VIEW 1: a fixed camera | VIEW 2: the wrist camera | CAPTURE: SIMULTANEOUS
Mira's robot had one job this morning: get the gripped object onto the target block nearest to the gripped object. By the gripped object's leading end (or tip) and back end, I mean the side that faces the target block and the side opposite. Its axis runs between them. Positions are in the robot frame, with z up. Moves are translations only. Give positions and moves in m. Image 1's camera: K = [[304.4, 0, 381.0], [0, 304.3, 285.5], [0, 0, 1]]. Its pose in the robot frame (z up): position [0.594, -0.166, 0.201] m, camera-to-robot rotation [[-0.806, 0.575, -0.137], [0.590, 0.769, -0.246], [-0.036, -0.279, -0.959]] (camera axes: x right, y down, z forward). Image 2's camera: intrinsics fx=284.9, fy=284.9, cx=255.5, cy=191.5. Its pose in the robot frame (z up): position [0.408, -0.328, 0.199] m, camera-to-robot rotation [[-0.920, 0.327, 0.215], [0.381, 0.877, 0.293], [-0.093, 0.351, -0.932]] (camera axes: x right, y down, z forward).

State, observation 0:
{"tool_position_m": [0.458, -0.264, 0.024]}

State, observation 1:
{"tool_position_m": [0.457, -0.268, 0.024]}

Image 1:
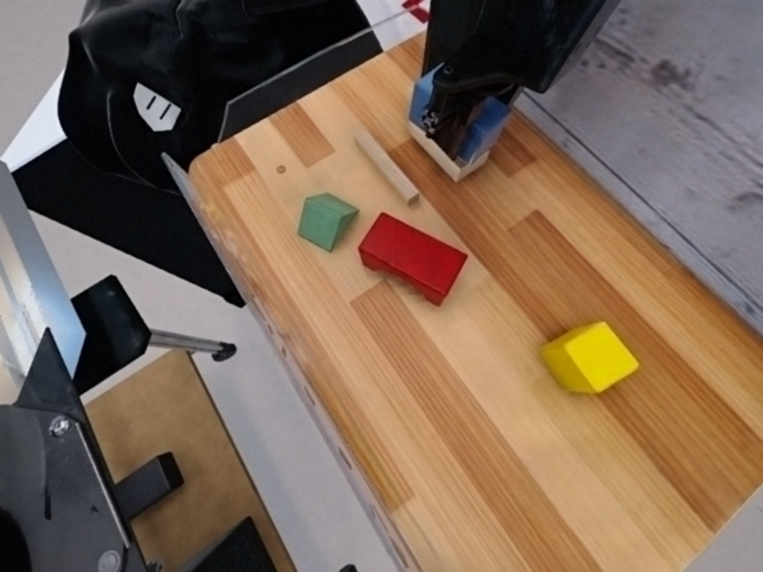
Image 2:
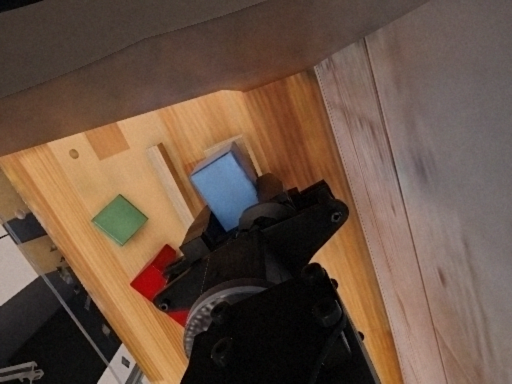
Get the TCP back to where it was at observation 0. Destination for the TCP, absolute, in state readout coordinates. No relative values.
[0.458, -0.264, 0.024]

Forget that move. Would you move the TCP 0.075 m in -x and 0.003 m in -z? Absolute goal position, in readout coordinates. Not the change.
[0.382, -0.268, 0.021]
